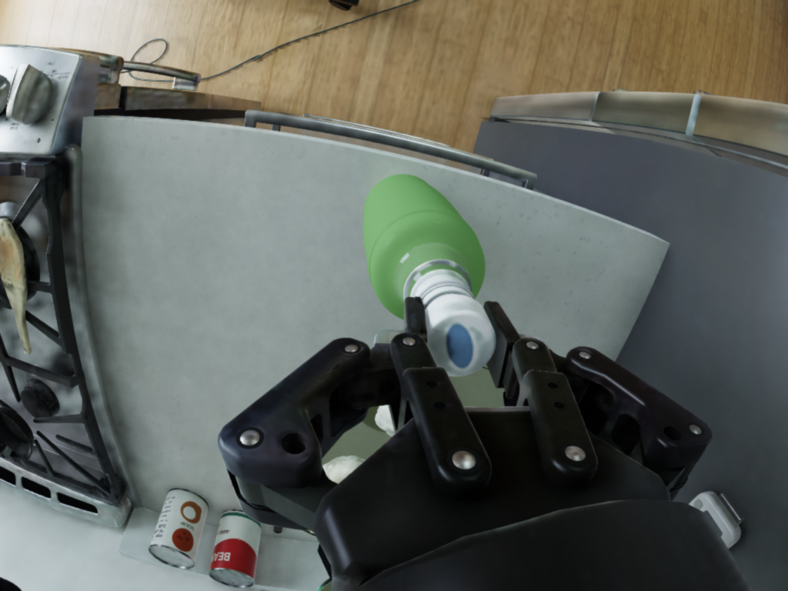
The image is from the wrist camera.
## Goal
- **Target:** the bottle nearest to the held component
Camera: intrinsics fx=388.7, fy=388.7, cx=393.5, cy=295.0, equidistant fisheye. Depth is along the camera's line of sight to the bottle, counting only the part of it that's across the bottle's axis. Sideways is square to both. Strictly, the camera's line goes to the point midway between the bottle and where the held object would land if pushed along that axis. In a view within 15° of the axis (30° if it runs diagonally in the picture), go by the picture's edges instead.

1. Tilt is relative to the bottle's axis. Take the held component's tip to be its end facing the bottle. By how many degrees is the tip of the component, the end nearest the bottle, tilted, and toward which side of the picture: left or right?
3° to the right
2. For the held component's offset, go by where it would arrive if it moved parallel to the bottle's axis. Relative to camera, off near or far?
Far
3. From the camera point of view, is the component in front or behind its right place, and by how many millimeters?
Behind, 3.1 mm
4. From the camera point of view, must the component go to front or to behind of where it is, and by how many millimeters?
To front, 3.1 mm
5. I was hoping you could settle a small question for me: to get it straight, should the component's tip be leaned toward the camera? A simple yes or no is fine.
Yes
